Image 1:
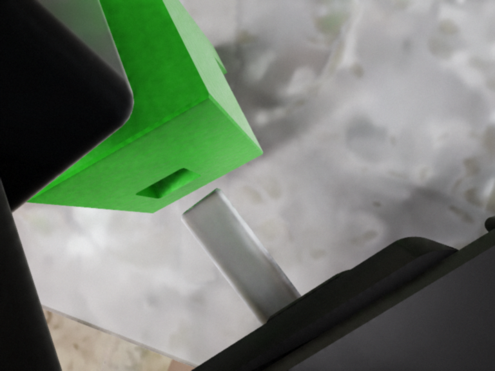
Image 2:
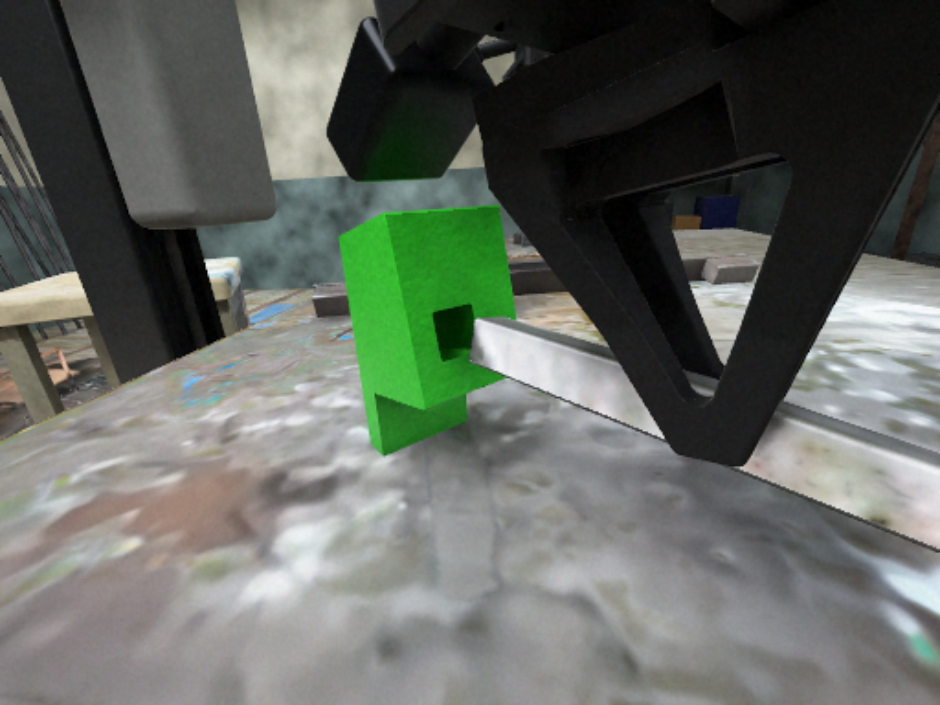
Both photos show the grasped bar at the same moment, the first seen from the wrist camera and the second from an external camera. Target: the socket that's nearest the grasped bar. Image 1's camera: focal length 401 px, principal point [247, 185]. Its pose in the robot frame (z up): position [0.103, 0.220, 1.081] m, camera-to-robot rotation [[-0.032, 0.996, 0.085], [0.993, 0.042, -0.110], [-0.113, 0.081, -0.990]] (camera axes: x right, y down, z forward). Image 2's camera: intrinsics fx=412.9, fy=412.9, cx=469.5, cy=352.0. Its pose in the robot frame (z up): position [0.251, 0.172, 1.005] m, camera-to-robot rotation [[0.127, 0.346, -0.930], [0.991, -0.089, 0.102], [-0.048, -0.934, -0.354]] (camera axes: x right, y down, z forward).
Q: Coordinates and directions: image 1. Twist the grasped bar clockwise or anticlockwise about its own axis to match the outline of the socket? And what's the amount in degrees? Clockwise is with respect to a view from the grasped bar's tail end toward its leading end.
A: 10.7 degrees anticlockwise
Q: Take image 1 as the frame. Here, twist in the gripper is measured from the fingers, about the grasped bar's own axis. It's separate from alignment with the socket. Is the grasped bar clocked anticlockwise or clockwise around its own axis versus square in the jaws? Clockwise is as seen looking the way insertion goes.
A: clockwise
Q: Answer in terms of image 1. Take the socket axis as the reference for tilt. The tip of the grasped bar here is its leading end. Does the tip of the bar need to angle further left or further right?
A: Further right
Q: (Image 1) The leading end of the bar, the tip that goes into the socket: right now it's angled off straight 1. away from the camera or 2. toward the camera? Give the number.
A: 2
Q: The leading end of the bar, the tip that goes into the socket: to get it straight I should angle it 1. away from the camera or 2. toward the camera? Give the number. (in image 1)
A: 1
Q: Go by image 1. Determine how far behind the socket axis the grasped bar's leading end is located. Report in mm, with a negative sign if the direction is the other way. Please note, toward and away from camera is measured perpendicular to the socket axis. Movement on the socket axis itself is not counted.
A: 2
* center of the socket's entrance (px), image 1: [170, 184]
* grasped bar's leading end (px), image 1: [199, 200]
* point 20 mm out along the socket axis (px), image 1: [196, 242]
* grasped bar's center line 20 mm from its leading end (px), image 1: [238, 251]
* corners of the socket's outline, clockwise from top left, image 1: [133, 194], [182, 167], [202, 175], [159, 198]
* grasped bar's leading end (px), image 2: [485, 338]
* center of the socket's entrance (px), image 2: [456, 332]
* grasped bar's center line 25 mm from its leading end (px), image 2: [546, 360]
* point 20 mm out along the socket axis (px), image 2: [493, 333]
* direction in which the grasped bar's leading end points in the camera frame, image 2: [-0.72, -0.29, 0.64]
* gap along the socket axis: 8 mm
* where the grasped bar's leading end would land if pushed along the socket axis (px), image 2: [470, 337]
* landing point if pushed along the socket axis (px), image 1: [188, 177]
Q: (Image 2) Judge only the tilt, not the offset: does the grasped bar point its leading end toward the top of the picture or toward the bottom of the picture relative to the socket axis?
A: up
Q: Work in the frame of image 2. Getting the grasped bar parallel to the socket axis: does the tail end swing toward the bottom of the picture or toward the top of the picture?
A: up
